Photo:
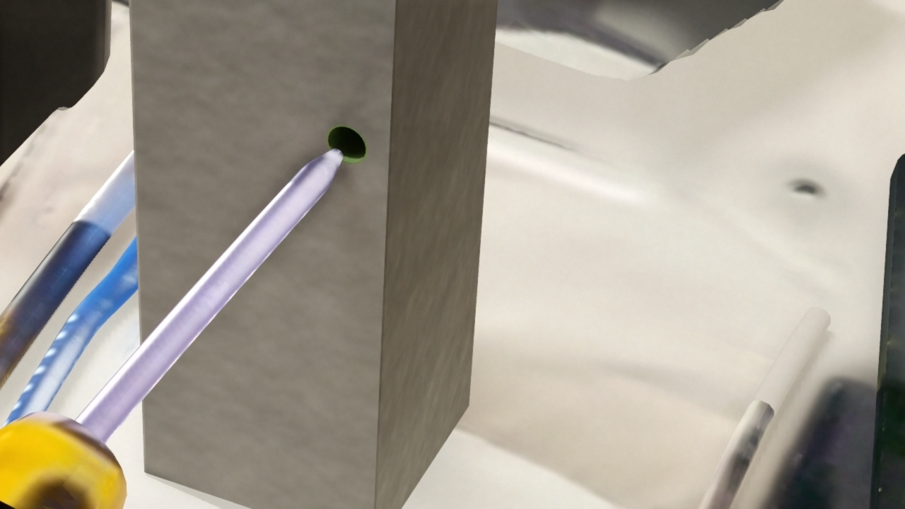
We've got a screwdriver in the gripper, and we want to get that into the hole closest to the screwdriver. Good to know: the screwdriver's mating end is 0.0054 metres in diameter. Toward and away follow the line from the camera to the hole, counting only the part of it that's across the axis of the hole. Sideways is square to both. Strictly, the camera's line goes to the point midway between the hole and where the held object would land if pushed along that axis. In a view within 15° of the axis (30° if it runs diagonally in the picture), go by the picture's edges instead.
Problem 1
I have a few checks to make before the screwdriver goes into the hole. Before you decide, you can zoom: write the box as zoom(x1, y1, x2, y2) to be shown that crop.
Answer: zoom(230, 110, 380, 260)
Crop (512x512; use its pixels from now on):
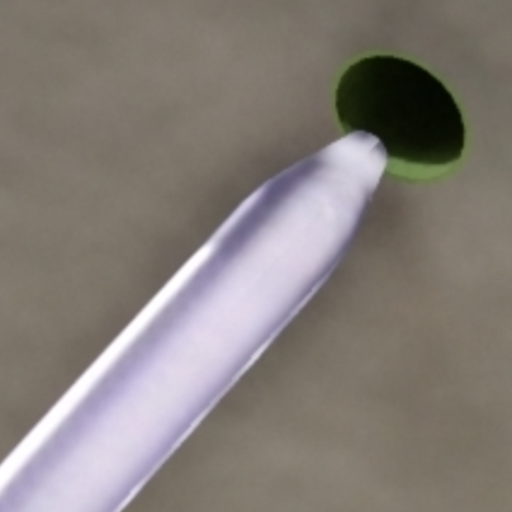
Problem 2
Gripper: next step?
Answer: Swing the screwdriver's tail end 2.2° towards the camera, pivoting on its leading end. Move the screwdriver 2.1 mm towards the camera. Then guide it straight in.
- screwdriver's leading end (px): (366, 150)
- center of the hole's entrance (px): (400, 117)
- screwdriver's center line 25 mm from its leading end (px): (106, 440)
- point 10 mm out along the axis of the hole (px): (308, 229)
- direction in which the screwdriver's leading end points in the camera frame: [0.43, -0.55, 0.72]
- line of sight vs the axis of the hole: 41.6°
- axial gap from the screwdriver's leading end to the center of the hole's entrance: 1.0 mm
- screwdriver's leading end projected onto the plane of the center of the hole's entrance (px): (375, 139)
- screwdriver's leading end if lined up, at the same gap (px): (391, 128)
